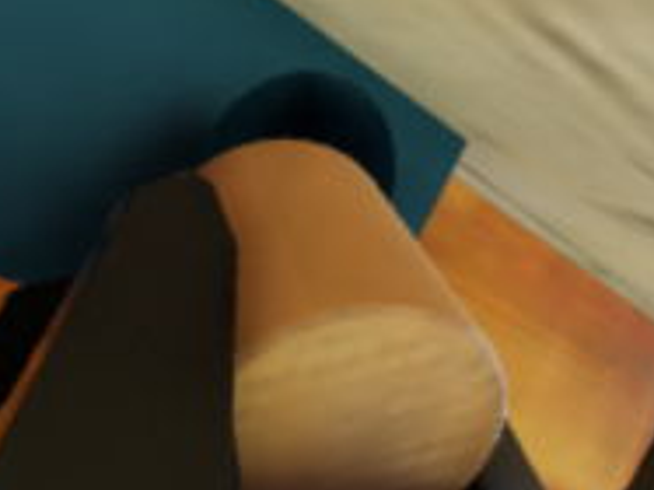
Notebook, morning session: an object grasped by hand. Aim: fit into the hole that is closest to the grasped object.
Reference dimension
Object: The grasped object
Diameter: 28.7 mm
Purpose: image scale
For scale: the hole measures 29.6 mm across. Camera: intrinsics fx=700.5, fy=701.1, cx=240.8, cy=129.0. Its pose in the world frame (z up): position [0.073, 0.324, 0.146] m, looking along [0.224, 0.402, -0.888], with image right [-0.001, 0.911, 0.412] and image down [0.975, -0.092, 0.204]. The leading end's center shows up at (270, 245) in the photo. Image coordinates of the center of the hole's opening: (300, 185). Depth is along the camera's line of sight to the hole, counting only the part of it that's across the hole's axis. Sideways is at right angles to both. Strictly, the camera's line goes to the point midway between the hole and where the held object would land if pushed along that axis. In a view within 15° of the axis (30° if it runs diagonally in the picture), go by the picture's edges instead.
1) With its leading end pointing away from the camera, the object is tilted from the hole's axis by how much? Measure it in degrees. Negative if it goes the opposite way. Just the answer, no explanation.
+3

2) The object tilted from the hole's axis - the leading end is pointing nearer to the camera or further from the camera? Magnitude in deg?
Further, 3°

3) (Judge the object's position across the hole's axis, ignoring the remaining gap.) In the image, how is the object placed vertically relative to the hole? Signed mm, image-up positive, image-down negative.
-8 mm

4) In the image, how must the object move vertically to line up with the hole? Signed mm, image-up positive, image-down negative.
+8 mm

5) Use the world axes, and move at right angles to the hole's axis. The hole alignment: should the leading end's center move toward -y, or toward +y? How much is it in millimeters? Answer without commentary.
+y, 7 mm

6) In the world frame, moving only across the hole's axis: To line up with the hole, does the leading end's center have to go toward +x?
No

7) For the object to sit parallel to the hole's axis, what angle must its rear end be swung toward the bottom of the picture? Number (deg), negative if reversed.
-18

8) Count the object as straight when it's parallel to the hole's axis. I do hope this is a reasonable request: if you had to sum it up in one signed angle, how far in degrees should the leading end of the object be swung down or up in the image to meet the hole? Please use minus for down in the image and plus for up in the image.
-18°

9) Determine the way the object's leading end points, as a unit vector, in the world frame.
[-0.21, 0.23, -0.95]

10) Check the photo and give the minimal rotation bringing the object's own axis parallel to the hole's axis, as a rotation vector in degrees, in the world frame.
[-13, -12, 0]

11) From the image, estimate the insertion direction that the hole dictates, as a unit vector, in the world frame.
[0.00, 0.00, -1.00]

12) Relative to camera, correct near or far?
Far
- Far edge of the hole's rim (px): (374, 236)
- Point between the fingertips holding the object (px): (279, 305)
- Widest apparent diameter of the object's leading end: 241 px
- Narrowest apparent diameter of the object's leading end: 195 px
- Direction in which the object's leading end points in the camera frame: [-0.18, -0.42, 0.89]
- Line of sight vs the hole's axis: 34°
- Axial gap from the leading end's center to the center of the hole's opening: 5 mm
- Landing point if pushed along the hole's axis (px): (251, 230)
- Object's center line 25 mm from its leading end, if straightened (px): (399, 346)
